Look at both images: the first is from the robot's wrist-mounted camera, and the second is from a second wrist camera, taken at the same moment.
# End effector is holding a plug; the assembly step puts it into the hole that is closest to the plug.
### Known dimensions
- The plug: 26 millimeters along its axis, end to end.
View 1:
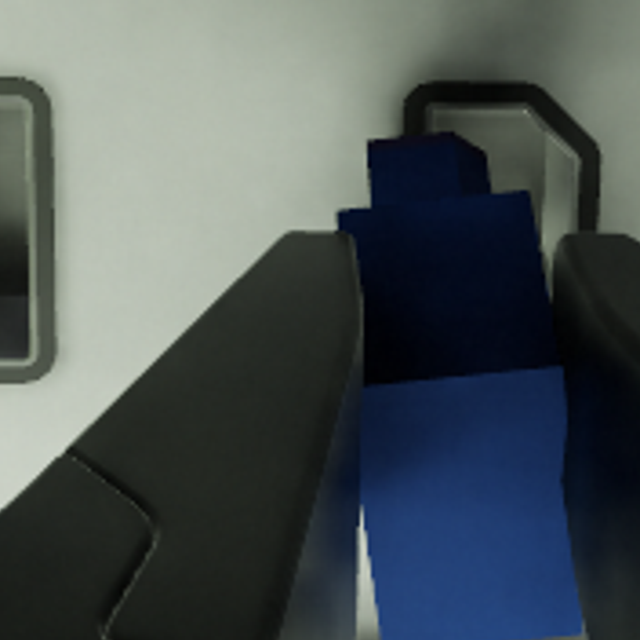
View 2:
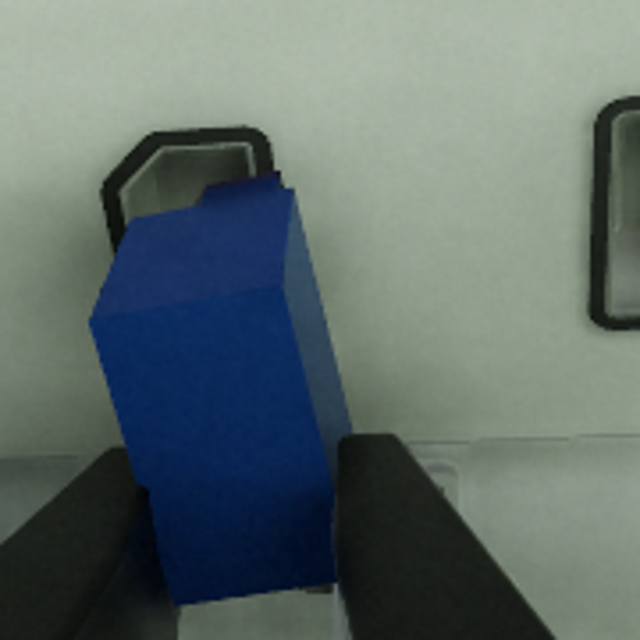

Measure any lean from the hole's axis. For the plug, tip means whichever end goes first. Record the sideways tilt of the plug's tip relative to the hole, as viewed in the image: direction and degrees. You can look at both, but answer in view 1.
Right, 4°
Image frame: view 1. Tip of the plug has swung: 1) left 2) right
2
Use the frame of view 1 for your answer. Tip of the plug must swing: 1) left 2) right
1
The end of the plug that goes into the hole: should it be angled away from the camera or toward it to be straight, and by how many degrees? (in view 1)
Away from the camera, 14°
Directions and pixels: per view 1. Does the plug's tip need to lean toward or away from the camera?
It needs to lean away from the camera.
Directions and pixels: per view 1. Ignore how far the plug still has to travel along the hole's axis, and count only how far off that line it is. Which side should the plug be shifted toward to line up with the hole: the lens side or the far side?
the far side
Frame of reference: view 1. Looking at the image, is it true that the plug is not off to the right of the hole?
Yes
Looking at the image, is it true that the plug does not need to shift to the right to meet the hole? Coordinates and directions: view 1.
No
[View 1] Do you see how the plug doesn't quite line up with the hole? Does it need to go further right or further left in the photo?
It needs to go further right.
